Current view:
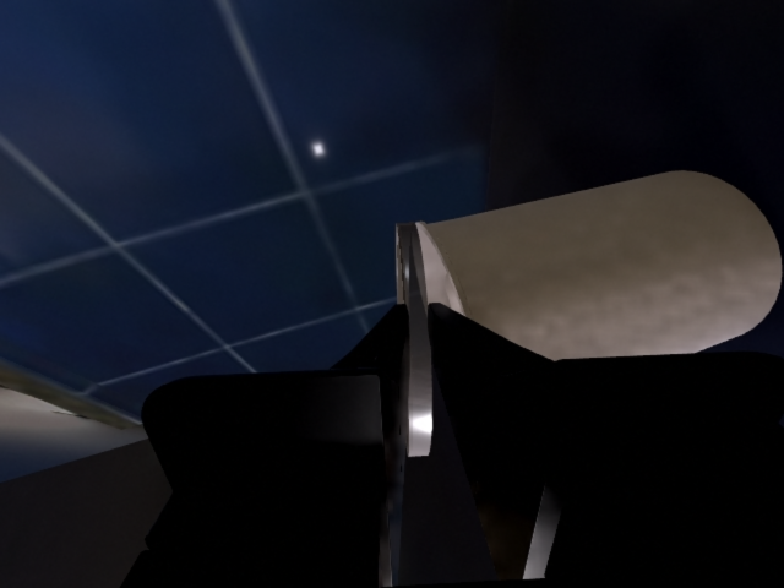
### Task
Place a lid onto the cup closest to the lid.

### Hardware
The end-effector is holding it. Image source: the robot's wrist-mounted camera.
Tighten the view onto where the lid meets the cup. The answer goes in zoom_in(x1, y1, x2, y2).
zoom_in(220, 120, 610, 510)
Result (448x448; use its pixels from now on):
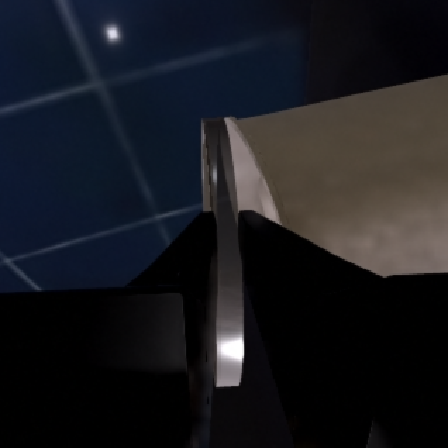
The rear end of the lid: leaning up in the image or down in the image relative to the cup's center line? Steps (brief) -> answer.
Leading end at [226, 246]
10 mm back along its center line: [204, 247]
If it were straight, that would be at [205, 252]
The difference has a component of 5.2 px up in the image
At about 2.21 px/mm, that's 5.2 / 2.21 = 2.4 mm
Its rear end leans asin(2.4 / 10) = 14° that way, so its leading end points down in the image
Answer: up
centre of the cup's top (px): [256, 238]
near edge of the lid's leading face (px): [240, 241]
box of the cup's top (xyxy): [219, 117, 309, 367]
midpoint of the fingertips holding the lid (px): [223, 227]
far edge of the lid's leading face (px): [218, 248]
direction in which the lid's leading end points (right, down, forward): [1.00, -0.05, 0.01]
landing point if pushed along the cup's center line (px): [255, 237]
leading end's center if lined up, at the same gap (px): [226, 247]
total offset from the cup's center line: 0.9 mm
